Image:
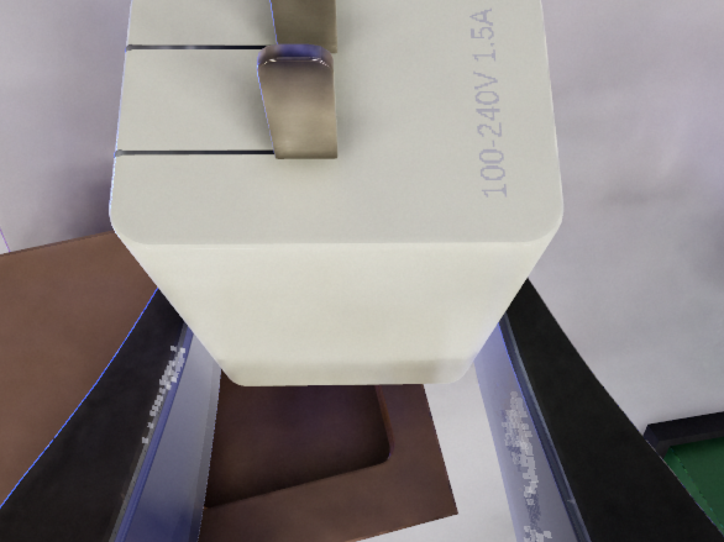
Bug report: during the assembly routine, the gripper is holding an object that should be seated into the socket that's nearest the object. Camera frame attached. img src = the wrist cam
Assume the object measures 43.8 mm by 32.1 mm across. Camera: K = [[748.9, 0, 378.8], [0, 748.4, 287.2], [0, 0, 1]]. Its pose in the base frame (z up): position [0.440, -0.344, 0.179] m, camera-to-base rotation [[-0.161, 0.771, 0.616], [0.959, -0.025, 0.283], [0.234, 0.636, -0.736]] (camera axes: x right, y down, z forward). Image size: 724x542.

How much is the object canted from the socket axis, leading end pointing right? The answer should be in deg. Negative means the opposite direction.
1
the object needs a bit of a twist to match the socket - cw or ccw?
ccw
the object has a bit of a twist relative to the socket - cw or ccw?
cw
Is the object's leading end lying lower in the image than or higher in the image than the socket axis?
Higher
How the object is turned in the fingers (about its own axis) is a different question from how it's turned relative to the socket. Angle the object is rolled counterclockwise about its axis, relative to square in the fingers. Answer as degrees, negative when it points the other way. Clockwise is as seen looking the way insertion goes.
0
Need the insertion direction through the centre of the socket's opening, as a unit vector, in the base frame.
[0.82, 0.22, -0.53]
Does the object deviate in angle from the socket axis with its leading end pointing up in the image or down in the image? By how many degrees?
Down, 2°
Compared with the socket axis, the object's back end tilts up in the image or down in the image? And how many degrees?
Up, 2°
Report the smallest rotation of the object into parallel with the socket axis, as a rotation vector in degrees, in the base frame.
[-1, 2, -1]
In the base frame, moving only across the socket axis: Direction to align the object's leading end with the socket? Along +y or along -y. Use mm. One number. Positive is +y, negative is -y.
-15.4
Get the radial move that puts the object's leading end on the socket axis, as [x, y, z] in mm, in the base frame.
[10.9, -15.4, 10.6]
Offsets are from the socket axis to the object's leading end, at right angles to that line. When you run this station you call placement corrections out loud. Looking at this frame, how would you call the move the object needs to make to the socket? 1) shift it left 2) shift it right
1
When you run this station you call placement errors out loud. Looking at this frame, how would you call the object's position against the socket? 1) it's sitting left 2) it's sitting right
2
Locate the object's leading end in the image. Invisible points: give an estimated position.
(346, 299)
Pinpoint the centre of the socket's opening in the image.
(277, 407)
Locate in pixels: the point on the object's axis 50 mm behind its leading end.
(341, 171)
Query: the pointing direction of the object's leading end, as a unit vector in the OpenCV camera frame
[-0.03, 0.32, 0.95]
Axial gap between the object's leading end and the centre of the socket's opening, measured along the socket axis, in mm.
Can't tell exactly when looking along the axis: probably 13 to 30 mm. A look from the side would help.
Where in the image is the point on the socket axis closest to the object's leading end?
(265, 387)
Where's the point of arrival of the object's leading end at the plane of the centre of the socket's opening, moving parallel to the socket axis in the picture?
(345, 331)
